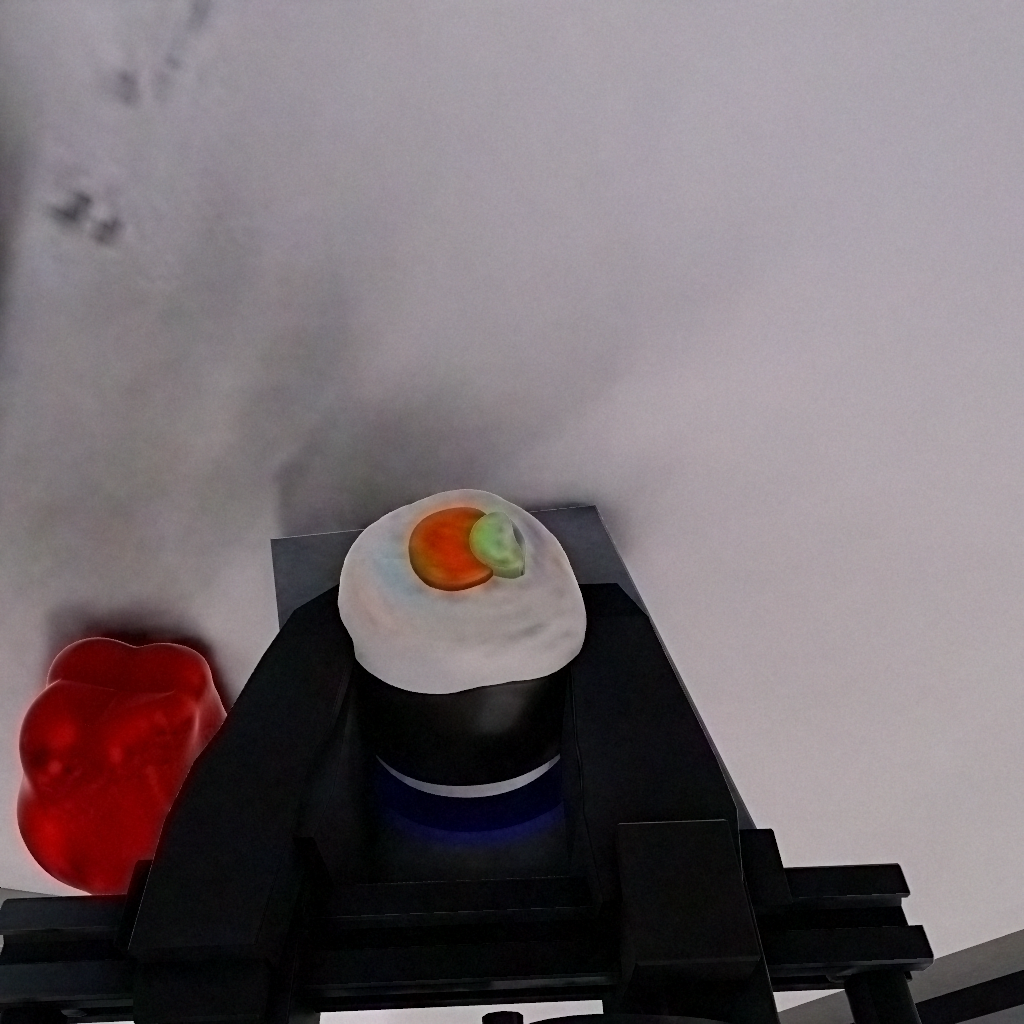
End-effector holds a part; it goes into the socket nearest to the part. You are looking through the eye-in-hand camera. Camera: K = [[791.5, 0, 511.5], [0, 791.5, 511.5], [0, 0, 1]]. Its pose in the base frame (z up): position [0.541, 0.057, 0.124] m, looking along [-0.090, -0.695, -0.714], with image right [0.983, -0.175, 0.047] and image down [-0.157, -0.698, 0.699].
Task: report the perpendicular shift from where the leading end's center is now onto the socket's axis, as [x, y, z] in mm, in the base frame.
[0.2, -0.1, 2.0]

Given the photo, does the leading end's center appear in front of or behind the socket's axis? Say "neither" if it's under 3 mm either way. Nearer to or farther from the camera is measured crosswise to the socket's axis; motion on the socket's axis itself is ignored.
neither

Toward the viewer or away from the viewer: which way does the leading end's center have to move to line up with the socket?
toward

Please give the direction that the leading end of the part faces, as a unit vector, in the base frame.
[-0.18, -0.98, 0.04]

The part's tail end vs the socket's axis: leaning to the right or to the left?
left

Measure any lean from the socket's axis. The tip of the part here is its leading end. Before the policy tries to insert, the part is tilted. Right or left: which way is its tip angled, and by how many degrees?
Right, 8 degrees

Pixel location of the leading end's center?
x=470, y=708

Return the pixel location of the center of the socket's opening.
x=470, y=727

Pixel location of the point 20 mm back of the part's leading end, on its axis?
x=466, y=629

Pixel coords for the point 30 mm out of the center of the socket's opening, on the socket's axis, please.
x=492, y=612

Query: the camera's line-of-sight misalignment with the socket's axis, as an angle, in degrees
31

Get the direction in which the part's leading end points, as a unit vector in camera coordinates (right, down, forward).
[-0.01, 0.74, 0.67]

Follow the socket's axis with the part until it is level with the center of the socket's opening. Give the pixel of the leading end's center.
x=468, y=716

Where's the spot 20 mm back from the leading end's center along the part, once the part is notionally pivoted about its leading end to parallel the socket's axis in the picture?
x=484, y=633

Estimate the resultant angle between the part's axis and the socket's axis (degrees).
8
